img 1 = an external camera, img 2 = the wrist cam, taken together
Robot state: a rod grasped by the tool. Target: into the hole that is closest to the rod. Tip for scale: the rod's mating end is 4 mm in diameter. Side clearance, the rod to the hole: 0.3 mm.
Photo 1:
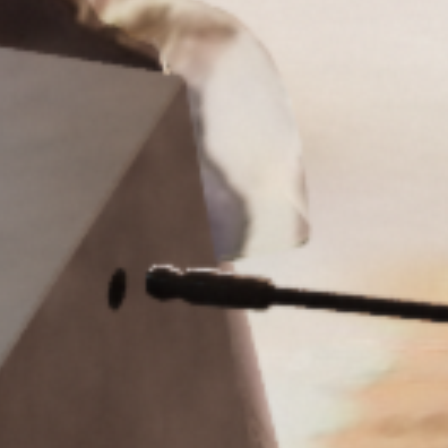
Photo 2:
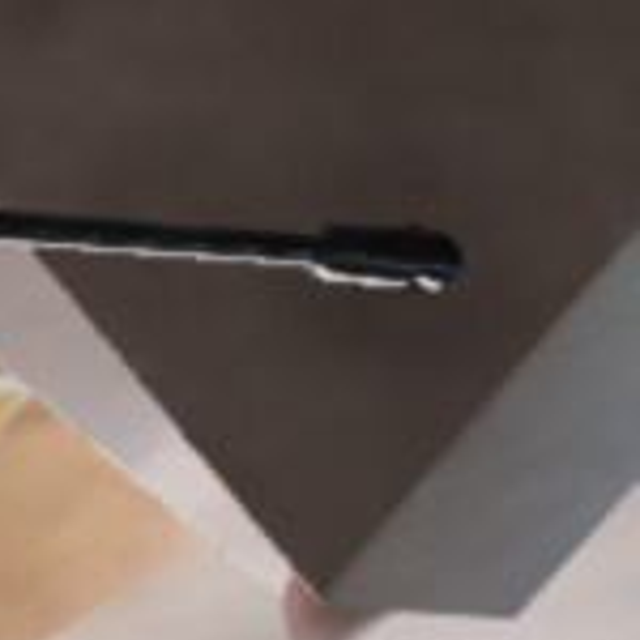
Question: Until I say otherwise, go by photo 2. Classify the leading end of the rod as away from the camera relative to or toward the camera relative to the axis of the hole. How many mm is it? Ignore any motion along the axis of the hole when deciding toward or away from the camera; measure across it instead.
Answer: 7.2 mm toward
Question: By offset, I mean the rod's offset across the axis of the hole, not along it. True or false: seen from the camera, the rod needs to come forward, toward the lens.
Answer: False
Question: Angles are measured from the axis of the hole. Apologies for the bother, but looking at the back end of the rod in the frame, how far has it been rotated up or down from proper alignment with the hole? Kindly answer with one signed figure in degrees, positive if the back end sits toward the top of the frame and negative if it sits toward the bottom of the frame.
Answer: -3°
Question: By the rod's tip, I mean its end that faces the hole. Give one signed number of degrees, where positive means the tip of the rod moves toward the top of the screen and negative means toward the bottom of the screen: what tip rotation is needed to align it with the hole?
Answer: -3
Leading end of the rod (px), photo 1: (147, 281)
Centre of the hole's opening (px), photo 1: (117, 289)
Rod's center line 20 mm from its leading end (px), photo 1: (325, 300)
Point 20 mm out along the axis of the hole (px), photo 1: (289, 319)
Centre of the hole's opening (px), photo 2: (411, 257)
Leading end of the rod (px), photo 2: (447, 259)
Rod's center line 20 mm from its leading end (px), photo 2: (257, 245)
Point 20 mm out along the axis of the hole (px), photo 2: (227, 225)
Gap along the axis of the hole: 6.2 mm
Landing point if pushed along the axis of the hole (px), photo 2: (502, 269)
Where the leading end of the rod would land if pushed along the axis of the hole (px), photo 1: (93, 272)
